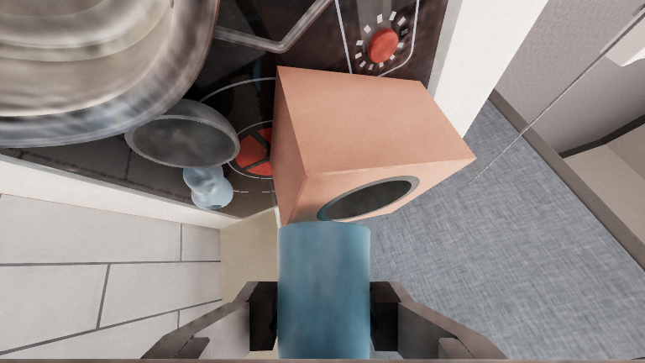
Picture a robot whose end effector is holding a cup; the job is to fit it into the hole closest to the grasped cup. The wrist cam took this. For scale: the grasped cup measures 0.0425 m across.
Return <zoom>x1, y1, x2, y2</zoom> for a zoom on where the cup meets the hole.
<zoom>190, 53, 500, 363</zoom>
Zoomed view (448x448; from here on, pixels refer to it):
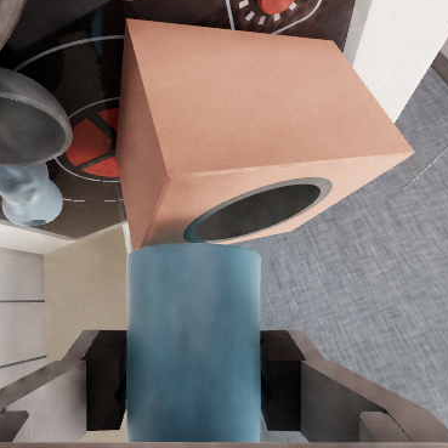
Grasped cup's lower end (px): (193, 258)
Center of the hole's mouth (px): (256, 216)
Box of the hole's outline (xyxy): [194, 184, 320, 240]
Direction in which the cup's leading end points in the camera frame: [0.00, -0.90, 0.43]
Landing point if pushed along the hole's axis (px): (187, 236)
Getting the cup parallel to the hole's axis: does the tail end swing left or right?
Right
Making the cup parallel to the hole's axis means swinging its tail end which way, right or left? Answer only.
Right
